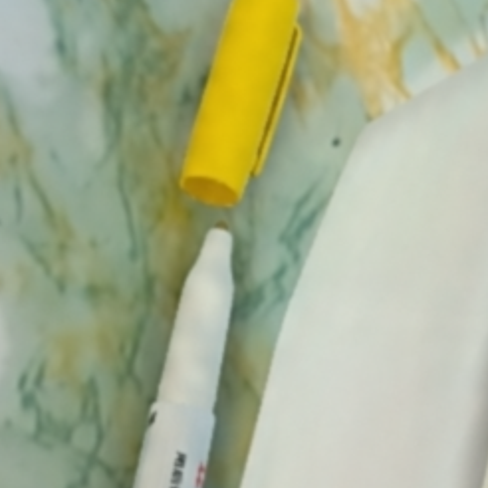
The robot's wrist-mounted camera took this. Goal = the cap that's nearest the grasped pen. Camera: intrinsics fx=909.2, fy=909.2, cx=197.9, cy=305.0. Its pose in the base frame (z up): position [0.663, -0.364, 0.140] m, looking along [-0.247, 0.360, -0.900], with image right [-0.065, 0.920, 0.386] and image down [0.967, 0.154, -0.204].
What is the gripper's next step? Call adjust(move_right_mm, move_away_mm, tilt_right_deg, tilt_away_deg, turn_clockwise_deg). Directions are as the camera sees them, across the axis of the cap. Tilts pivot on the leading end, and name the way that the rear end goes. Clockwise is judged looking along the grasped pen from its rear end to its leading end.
adjust(-3.5, 0.3, -4, 1, 0)

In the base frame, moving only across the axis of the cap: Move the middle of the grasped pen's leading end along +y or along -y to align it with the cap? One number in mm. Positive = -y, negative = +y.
3.1

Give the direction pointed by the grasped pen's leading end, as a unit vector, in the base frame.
[-0.99, 0.15, -0.02]

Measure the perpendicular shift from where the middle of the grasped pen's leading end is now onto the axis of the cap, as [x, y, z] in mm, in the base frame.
[-0.7, -3.1, -1.4]

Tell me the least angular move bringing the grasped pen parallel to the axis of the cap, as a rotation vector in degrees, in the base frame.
[0, 2, -4]
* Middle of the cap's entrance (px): (209, 191)
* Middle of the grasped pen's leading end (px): (222, 220)
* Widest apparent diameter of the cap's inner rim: 55 px
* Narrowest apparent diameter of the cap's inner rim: 24 px
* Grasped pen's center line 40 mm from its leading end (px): (174, 457)
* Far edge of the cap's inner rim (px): (206, 202)
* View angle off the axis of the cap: 65°
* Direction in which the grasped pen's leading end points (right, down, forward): [0.19, -0.93, 0.32]
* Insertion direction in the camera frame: [0.27, -0.91, 0.31]
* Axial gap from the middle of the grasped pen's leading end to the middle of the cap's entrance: 4.6 mm
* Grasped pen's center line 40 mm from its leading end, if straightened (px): (154, 452)
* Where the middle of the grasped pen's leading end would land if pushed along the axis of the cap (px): (229, 196)
